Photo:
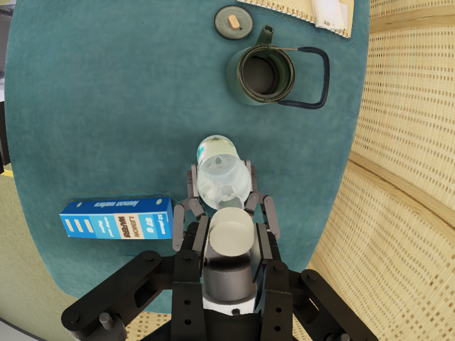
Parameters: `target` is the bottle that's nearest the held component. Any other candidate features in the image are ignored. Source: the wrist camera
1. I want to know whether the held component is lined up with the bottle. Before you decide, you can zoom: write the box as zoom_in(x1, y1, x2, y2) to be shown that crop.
zoom_in(200, 170, 300, 270)
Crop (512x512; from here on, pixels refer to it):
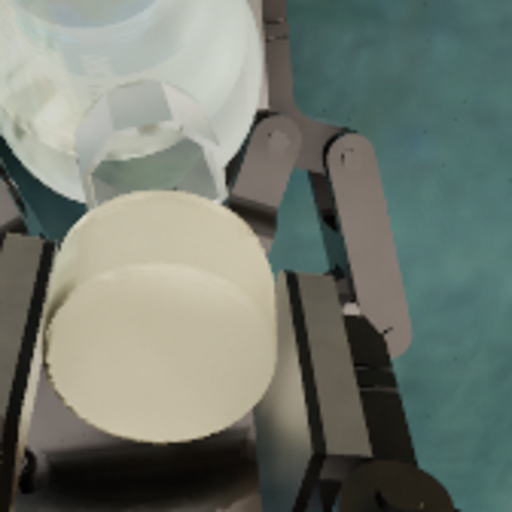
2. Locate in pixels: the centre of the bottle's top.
(155, 186)
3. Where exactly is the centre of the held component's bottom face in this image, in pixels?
(161, 278)
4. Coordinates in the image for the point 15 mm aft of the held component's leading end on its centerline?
(159, 344)
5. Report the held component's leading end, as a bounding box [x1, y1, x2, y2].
[55, 188, 268, 359]
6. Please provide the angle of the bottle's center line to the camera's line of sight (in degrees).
32°
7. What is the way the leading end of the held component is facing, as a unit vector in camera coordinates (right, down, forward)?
[0.04, -0.35, 0.94]
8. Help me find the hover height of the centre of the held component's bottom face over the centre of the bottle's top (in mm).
32.1 mm
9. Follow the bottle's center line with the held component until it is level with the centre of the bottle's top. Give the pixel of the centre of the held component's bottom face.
(133, 166)
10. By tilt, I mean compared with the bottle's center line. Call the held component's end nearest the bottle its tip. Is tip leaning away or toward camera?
away
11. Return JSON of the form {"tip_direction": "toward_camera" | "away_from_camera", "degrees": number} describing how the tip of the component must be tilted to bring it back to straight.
{"tip_direction": "toward_camera", "degrees": 3}
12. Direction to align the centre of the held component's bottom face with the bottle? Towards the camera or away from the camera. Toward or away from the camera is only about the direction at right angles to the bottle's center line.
away
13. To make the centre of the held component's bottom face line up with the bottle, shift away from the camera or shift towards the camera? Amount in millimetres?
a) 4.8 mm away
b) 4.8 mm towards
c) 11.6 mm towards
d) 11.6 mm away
a
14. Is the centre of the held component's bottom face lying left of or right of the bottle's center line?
left
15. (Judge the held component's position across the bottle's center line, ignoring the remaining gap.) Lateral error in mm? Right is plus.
-2.7 mm
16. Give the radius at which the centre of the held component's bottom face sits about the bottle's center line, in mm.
5.5 mm
